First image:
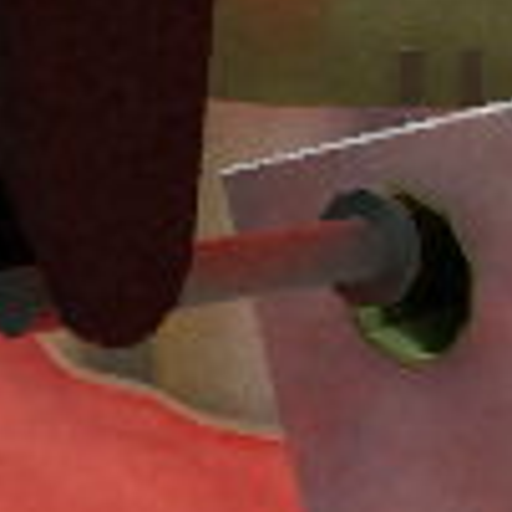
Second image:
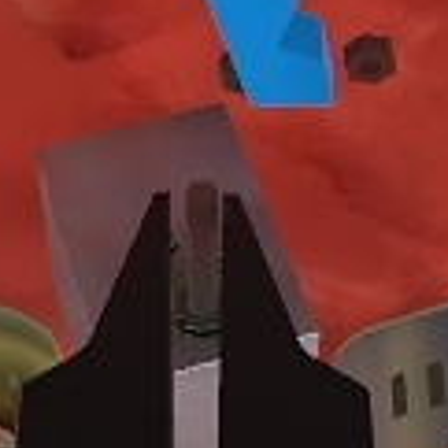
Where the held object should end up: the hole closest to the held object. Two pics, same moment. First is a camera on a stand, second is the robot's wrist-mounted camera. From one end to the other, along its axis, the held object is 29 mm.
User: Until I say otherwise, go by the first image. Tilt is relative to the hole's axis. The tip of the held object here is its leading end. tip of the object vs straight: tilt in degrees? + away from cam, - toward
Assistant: +2°
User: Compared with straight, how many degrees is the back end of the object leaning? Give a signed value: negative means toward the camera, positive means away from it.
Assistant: -2°
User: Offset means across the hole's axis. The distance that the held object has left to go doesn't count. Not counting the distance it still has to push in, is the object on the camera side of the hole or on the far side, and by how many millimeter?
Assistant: On the camera side, 1.0 mm.
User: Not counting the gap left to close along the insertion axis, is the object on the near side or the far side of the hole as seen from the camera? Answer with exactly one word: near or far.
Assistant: near
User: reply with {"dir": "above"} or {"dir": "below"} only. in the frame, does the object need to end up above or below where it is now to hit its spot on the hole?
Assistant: {"dir": "below"}
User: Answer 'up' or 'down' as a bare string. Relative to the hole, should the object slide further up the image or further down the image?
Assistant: down
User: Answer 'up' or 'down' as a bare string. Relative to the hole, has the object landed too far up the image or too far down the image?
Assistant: up
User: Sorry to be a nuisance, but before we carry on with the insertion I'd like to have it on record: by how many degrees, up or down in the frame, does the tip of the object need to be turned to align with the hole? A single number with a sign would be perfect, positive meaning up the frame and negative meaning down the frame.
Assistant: +4°
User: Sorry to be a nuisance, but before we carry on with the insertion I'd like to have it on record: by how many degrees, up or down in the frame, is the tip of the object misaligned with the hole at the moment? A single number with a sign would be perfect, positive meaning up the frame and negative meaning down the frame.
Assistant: -4°
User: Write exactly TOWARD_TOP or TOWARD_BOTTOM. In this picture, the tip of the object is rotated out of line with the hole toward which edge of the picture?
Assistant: TOWARD_BOTTOM
